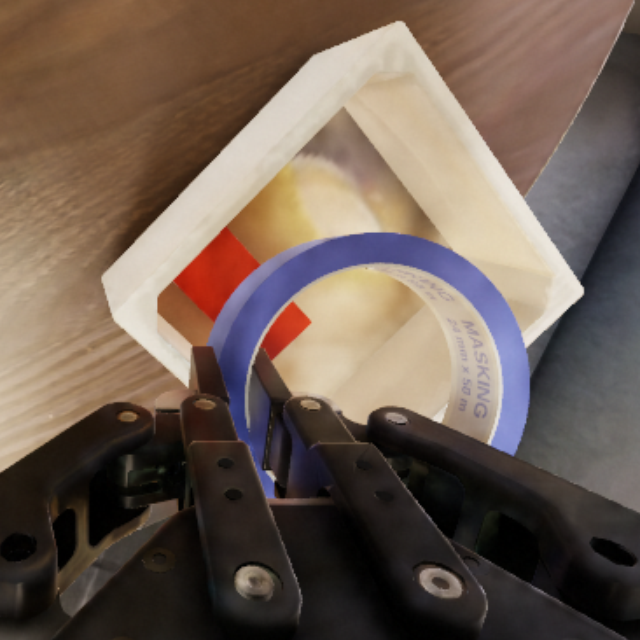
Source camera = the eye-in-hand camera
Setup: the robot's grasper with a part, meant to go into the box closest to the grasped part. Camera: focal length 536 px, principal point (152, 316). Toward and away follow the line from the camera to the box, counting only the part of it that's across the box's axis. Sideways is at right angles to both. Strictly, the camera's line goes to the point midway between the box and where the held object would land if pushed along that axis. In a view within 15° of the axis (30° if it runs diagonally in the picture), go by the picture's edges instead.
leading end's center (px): (343, 380)
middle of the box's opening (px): (365, 304)
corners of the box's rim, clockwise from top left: (397, 49), (567, 292), (340, 503), (136, 316)
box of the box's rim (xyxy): [136, 49, 567, 503]
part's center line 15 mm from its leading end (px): (363, 390)
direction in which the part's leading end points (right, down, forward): [-0.08, -0.09, 0.99]
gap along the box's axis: 16.0 mm
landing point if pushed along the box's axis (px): (321, 363)
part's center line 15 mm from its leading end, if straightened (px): (366, 399)
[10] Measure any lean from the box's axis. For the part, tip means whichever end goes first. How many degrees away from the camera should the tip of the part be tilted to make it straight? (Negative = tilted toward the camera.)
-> -10°
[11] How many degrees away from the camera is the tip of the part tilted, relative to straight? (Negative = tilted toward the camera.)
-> 10°
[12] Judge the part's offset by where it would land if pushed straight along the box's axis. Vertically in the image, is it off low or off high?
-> Low
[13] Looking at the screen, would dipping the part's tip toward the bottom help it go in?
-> No
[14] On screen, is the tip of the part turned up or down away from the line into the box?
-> down
